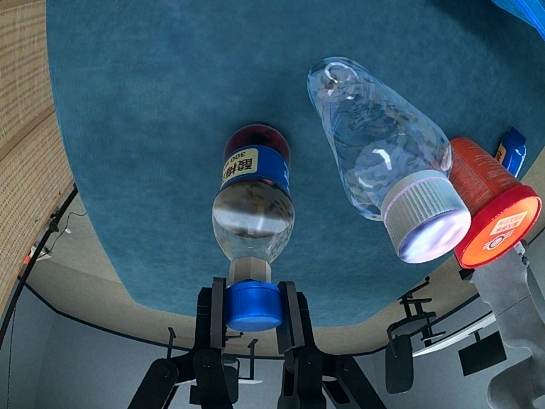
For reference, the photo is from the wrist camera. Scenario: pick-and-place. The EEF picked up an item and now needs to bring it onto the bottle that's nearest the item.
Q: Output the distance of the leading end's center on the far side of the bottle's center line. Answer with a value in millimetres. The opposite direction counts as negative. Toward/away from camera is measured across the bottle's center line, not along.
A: -8
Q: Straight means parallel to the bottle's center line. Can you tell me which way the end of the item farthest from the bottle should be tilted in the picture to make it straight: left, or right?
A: Left
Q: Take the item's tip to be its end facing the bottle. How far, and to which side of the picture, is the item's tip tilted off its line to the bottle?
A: 5° to the left
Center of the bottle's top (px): [249, 288]
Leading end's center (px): [251, 294]
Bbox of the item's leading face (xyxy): [223, 281, 279, 304]
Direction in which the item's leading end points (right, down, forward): [-0.10, -0.70, 0.71]
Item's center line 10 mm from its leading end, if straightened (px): [251, 311]
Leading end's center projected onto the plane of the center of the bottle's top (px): [252, 282]
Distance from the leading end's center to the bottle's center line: 8 mm
